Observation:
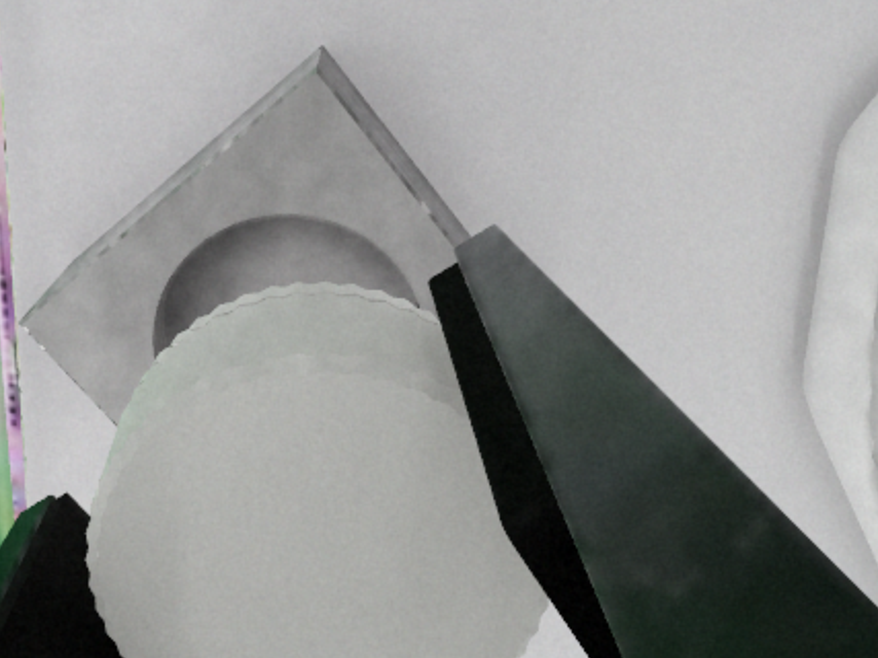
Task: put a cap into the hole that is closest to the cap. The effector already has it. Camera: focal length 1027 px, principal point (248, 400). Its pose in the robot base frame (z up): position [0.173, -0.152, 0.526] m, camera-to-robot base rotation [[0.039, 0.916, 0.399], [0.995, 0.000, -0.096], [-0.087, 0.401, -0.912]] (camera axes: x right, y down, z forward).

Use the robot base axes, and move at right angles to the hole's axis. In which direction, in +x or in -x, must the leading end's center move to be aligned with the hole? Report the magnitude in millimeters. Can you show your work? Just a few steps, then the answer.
Move right ≈ -5.1 mm, along [0.12, 0.99, 0.00]
Move away from the camera ≈ 11.4 mm, along [0.99, -0.12, 0.00]
x: -5.1 × 0.12 + 11.4 × 0.99 = 10.7 mm
Answer: 10.7 mm +x
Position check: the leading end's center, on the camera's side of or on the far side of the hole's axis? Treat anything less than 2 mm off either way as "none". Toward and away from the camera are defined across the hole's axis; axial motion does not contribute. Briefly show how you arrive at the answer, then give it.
Leading end at (316, 469), hole at (287, 348)
Gap along the axis ≈ 61.3 mm
Pushed straight in, it lands at (327, 282)
Its miss has a component of 70.1 px towards the camera
Scale that way ≈ 6.16 px/mm
Offset = 70.1 / 6.16 = 11.4 mm
Answer: Camera's side
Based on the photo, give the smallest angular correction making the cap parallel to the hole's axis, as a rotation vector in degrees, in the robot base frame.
[2, -1, 0]
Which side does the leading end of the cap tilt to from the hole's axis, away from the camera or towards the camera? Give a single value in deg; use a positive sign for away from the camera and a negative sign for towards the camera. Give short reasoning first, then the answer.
Leading end at (316, 469)
10 mm back along its center line: (317, 522)
If it were straight, that would be at (313, 521)
The difference has a component of 0.8 px away from the camera
At about 9.83 px/mm, that's 0.8 / 9.83 = 0.1 mm
Its back end leans asin(0.1 / 10) = 1° that way, so its leading end points towards the camera
Answer: -1
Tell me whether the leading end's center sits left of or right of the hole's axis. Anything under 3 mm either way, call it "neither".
Right
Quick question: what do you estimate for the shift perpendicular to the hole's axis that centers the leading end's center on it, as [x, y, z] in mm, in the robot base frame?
[10.7, -6.4, 0.0]
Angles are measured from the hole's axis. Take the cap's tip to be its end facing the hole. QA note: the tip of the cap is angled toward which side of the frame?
Left
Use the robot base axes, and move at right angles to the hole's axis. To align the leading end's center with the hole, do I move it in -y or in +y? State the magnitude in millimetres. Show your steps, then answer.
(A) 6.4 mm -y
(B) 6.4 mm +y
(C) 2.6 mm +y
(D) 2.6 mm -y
Move right ≈ -5.1 mm, along [0.12, 0.99, 0.00]
Move away from the camera ≈ 11.4 mm, along [0.99, -0.12, 0.00]
y: -5.1 × 0.99 + 11.4 × -0.12 = -6.4 mm
Answer: A
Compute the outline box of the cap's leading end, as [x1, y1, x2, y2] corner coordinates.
[121, 280, 517, 630]
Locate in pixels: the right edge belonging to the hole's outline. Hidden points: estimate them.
(424, 363)
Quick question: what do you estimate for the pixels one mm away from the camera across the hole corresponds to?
6.0
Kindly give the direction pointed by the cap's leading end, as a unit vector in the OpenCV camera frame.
[0.06, -0.41, 0.91]
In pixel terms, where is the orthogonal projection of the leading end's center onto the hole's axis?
(255, 562)
